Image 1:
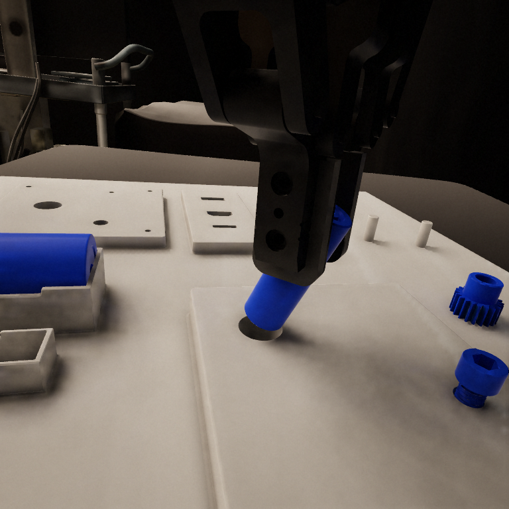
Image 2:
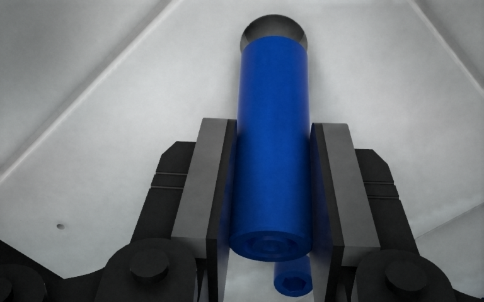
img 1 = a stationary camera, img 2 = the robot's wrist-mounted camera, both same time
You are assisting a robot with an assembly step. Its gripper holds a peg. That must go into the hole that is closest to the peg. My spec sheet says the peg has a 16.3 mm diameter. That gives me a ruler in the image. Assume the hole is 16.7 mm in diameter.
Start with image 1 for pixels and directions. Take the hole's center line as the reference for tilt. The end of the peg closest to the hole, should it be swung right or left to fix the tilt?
It should be swung right.

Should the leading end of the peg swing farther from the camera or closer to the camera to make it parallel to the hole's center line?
Closer

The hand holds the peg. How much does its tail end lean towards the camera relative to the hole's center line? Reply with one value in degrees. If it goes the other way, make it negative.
8.7
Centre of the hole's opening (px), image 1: (260, 326)
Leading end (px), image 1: (263, 314)
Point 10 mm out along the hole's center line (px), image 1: (263, 304)
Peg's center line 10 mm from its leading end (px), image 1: (275, 296)
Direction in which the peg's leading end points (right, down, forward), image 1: [-0.41, 0.75, 0.53]
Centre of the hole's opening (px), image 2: (273, 47)
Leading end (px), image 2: (274, 59)
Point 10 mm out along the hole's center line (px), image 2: (273, 65)
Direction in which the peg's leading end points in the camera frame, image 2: [0.05, -0.83, 0.55]
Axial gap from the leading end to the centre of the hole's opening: 5.7 mm
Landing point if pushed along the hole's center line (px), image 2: (274, 49)
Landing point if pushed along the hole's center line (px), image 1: (262, 326)

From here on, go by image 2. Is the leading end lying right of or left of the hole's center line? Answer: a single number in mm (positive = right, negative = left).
0.2

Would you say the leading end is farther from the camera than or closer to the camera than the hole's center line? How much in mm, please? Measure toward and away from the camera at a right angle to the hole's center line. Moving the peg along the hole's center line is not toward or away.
0.5 mm farther
